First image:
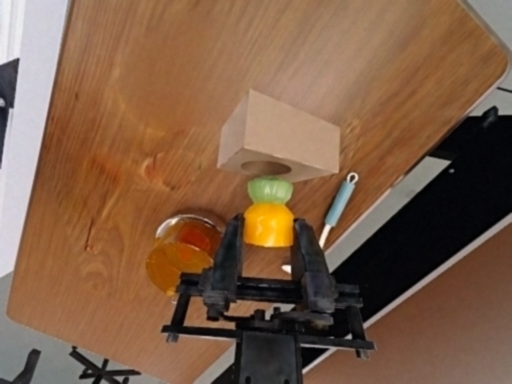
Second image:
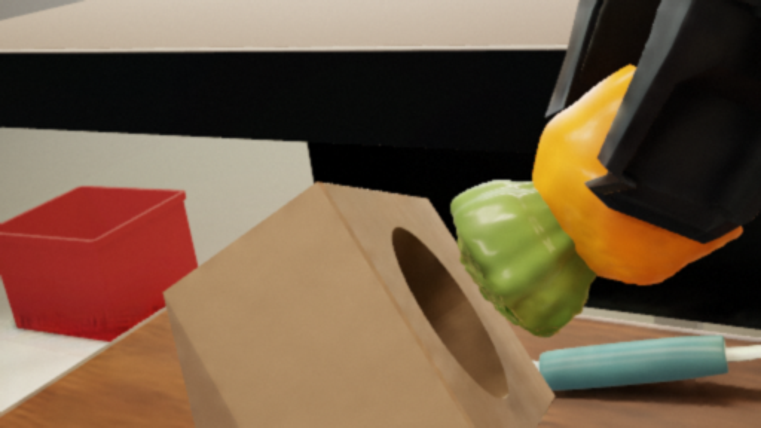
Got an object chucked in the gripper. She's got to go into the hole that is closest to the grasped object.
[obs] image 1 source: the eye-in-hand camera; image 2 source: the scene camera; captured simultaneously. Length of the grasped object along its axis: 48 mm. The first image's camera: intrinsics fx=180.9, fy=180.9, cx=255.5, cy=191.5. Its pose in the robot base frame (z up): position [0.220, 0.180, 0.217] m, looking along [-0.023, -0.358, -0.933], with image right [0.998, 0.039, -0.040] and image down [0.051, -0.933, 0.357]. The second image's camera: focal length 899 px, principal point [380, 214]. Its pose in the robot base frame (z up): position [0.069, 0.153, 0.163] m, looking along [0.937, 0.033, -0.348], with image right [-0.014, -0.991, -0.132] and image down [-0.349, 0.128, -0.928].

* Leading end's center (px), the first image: [271, 177]
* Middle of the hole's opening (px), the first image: [265, 168]
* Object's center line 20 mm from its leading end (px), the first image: [269, 204]
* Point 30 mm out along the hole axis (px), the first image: [262, 209]
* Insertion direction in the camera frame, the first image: [0.09, -0.99, 0.14]
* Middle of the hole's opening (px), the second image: [451, 311]
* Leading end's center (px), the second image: [475, 281]
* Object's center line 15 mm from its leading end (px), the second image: [541, 240]
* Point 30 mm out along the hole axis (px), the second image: [585, 224]
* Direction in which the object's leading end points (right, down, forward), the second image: [-0.82, 0.53, 0.21]
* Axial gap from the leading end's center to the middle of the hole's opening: 6.2 mm
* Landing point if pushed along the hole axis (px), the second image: [448, 298]
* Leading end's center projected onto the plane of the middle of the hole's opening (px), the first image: [272, 169]
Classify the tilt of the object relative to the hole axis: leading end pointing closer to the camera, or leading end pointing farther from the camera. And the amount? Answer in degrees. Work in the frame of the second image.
1.5° closer
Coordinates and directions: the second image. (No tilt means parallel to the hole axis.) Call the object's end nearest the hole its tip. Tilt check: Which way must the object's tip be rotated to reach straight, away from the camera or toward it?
The tip must be rotated 1.5° away from the camera.
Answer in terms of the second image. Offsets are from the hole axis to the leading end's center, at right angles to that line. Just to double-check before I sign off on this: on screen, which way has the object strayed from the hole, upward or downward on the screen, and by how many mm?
Upward, 2.3 mm
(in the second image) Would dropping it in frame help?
Yes
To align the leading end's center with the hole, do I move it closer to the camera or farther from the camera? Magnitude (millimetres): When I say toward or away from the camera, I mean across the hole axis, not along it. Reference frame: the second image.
4.1 mm closer
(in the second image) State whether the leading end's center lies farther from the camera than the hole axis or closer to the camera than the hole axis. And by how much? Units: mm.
4.1 mm farther
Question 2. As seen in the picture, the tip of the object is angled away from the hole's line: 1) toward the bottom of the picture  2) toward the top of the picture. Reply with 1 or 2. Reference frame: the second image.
2
